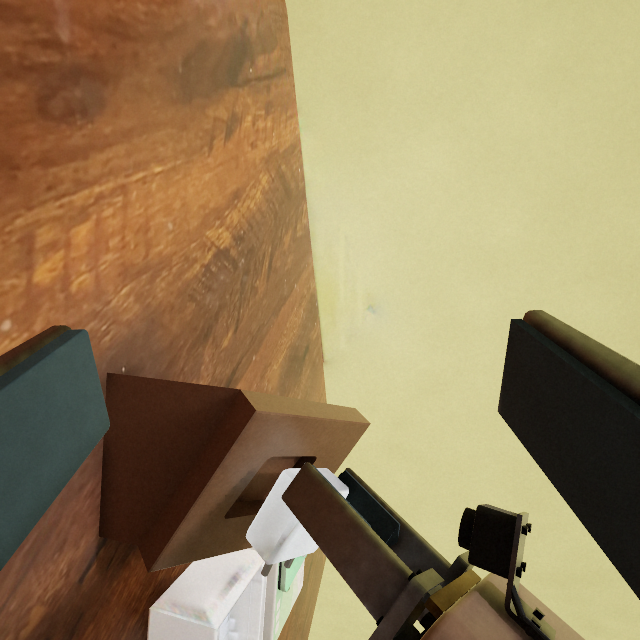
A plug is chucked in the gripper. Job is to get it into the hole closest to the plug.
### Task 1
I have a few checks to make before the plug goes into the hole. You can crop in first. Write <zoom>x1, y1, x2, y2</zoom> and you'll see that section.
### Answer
<zoom>190, 400, 360, 570</zoom>
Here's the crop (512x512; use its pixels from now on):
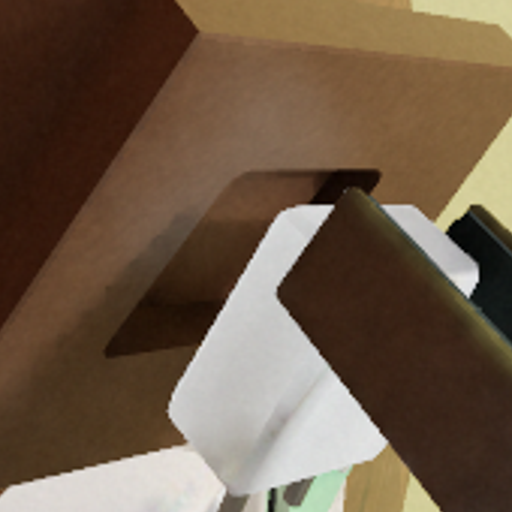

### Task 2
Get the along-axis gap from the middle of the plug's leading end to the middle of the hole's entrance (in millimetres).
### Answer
14.3

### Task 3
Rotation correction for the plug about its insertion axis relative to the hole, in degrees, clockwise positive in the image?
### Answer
-2.2

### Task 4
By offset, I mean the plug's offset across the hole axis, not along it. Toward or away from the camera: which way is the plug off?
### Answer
Toward the camera

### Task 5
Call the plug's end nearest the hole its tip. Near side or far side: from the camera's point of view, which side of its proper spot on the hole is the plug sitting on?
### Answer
Near side

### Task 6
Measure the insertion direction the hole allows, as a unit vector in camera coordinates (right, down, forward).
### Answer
[-0.59, -0.51, 0.62]

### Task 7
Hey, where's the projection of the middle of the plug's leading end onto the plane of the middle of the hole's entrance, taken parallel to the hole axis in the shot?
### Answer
[254, 241]

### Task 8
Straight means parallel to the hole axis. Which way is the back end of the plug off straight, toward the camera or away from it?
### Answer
Toward the camera, by 4.0°.

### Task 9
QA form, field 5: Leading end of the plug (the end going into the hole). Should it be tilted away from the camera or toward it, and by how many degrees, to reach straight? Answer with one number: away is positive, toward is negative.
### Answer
-4.0°

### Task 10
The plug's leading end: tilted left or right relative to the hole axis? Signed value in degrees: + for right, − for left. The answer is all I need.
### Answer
-8.2

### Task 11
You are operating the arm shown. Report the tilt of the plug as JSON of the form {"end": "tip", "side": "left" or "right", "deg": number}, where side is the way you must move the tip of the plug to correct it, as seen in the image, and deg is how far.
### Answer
{"end": "tip", "side": "right", "deg": 8.2}

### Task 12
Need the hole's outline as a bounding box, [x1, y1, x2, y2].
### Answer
[97, 169, 386, 360]

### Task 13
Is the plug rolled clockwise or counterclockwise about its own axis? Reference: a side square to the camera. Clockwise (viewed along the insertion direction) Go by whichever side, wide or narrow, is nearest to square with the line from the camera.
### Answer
counterclockwise

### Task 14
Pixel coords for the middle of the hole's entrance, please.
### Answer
[250, 259]

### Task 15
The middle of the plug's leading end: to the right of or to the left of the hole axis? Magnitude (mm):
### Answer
2.5 mm right

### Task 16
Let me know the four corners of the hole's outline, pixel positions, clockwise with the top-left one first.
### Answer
[227, 170], [386, 169], [270, 333], [97, 360]

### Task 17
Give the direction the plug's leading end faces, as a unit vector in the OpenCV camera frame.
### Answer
[-0.68, -0.38, 0.62]
